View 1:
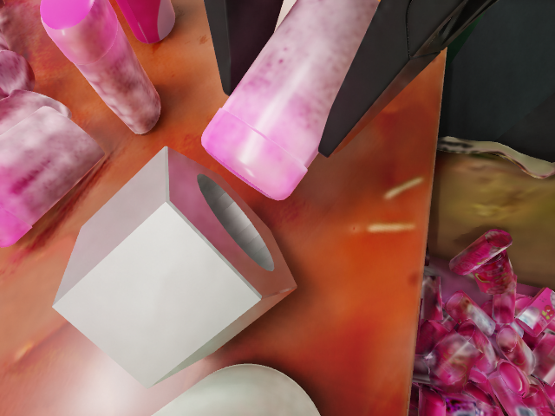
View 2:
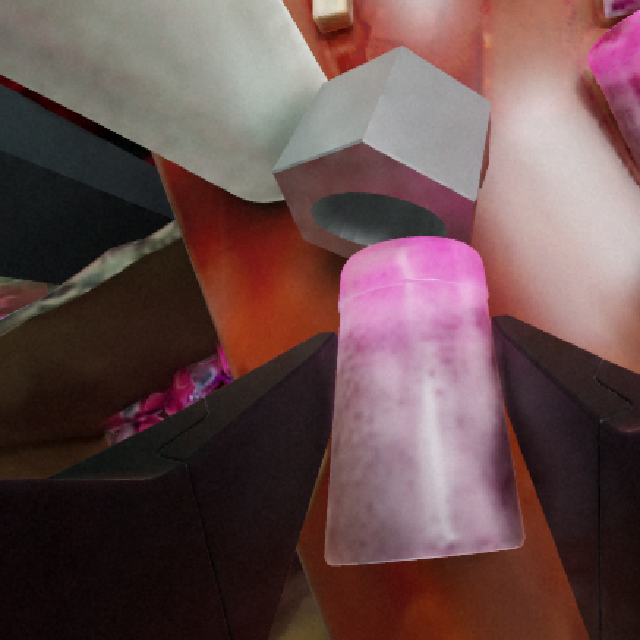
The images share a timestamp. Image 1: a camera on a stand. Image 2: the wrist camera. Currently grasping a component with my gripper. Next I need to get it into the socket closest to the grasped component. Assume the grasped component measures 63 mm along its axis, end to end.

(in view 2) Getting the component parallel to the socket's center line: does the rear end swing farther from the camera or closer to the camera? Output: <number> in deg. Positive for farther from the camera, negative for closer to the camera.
+4

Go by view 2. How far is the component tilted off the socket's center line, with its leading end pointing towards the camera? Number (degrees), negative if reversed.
-4

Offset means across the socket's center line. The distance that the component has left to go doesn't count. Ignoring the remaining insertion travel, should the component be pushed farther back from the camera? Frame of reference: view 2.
Yes.

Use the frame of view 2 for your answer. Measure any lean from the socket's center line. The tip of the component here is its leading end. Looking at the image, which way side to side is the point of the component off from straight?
Left

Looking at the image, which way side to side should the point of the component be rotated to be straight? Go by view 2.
Right

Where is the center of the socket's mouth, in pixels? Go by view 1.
(235, 219)

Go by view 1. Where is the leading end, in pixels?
(237, 175)

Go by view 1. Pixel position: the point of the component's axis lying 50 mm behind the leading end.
(326, 48)

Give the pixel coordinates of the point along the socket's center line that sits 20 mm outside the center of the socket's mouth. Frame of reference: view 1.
(282, 179)

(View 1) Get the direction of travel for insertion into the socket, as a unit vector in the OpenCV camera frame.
[-0.76, 0.64, 0.15]

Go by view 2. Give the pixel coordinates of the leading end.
(411, 255)

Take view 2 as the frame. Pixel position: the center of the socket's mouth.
(377, 223)

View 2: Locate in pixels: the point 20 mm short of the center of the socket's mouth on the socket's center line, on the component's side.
(357, 284)

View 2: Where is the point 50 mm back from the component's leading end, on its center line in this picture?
(421, 469)

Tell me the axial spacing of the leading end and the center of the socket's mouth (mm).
9.1 mm

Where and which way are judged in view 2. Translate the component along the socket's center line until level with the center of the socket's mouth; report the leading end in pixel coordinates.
(418, 228)

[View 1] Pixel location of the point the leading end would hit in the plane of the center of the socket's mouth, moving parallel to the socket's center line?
(217, 192)
